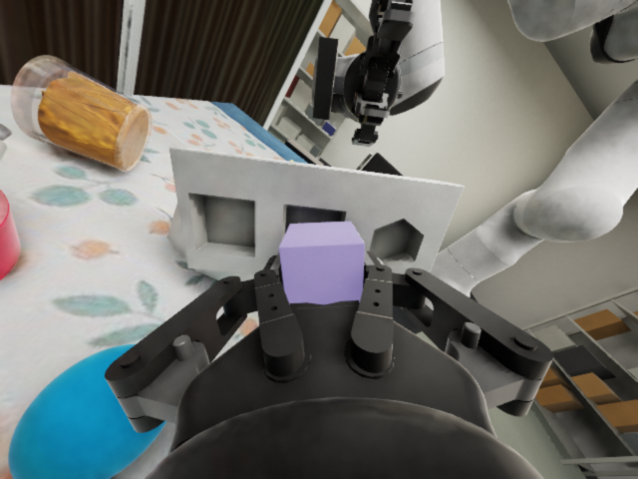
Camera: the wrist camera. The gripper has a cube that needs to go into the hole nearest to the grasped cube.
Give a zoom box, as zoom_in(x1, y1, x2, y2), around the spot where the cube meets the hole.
zoom_in(250, 160, 380, 290)
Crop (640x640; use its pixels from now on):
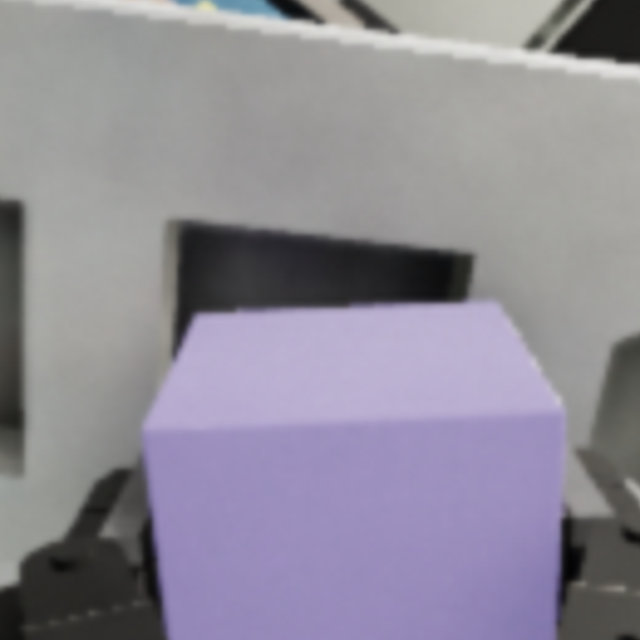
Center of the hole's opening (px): [305, 378]
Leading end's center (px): [352, 443]
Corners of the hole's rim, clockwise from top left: [165, 217], [475, 253], [427, 518], [150, 490]
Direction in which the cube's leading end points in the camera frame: [-0.01, -0.35, 0.94]
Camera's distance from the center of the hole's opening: 16.6 cm
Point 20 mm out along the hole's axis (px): [302, 426]
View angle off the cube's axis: 24 deg
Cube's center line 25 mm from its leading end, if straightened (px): [356, 515]
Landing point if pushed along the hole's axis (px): [351, 437]

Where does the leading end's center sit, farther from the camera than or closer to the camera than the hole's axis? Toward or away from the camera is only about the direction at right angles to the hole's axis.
Farther

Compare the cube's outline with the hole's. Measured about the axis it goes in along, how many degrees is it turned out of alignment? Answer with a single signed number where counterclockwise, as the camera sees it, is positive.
+9 degrees

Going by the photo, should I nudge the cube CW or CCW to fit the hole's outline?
Nudge it 9° CW.

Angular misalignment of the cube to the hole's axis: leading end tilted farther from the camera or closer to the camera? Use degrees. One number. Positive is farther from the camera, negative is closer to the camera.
2

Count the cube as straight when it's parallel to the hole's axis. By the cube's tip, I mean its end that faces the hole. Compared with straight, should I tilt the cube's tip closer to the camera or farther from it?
Closer to the camera.
